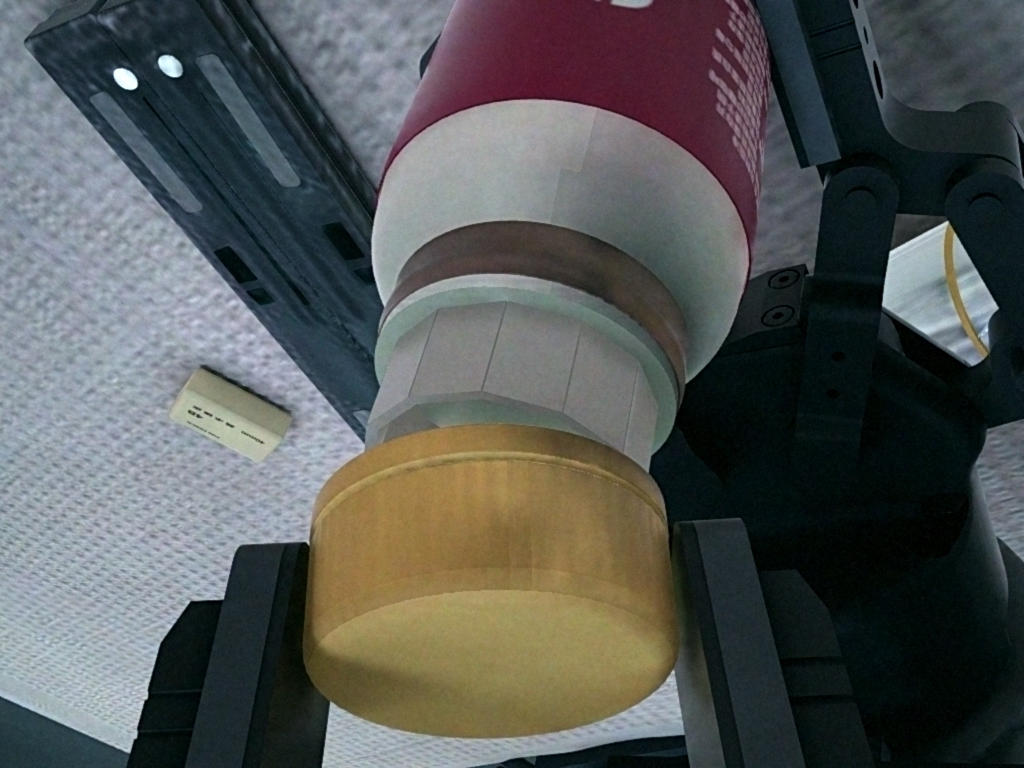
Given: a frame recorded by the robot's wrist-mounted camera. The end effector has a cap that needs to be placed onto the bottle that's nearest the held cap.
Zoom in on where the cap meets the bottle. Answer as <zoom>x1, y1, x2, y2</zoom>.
<zoom>200, 208, 760, 768</zoom>
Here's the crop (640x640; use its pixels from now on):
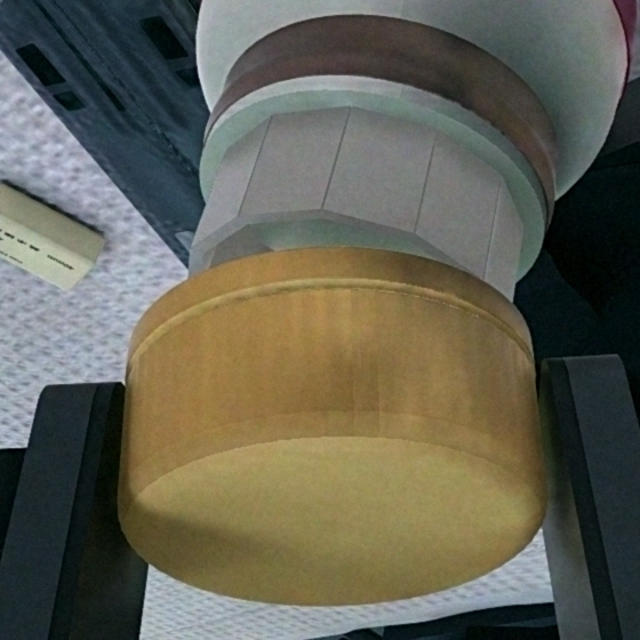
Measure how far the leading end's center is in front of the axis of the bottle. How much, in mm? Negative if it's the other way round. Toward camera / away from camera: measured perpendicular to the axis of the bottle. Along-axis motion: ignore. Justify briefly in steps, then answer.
Leading end at (330, 361), bottle at (342, 312)
Gap along the axis ≈ 6.4 mm
Pushed straight on, it lands at (344, 308)
Its miss has a component of 4.1 px toward the viewer
Scale that way ≈ 5.22 px/mm
Offset = 4.1 / 5.22 = 0.8 mm
Answer: 0.8
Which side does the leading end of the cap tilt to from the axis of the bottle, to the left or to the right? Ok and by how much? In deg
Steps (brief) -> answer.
Leading end at (330, 361)
10 mm back along its center line: (332, 453)
If it were straight, that would be at (307, 451)
The difference has a component of 24.8 px to the right
At about 10.57 px/mm, that's 24.8 / 10.57 = 2.3 mm
Its tail end leans asin(2.3 / 10) = 13° that way, so its leading end points to the left
Answer: Left, 13°
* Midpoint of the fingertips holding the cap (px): (337, 473)
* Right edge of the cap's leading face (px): (524, 371)
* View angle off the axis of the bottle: 58°
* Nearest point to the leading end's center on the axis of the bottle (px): (328, 365)
